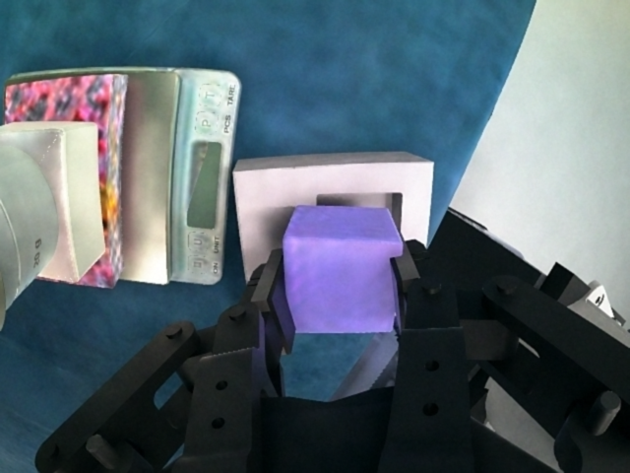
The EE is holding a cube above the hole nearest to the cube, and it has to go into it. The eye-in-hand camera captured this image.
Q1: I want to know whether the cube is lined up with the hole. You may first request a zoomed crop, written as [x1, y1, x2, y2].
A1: [230, 120, 490, 380]
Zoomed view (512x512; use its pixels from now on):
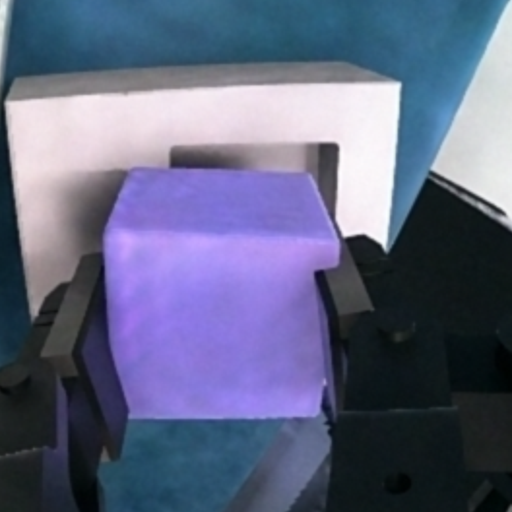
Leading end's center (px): (220, 246)
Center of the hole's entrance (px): (255, 222)
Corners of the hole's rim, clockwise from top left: (166, 146), (341, 135), (330, 286), (171, 305)
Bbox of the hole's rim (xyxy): [166, 135, 341, 305]
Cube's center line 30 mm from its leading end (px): (221, 321)
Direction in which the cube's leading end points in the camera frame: [0.07, -0.40, 0.92]
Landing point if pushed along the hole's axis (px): (213, 235)
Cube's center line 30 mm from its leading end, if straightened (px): (261, 317)
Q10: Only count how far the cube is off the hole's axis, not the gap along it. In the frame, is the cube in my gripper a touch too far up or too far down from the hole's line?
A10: down
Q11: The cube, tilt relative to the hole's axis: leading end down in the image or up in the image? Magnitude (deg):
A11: Up, 1°
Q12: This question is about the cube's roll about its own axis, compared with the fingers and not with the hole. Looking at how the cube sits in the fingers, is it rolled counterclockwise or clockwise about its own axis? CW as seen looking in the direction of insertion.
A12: Clockwise
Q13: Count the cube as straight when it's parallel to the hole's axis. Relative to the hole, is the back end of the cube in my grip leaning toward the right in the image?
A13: No
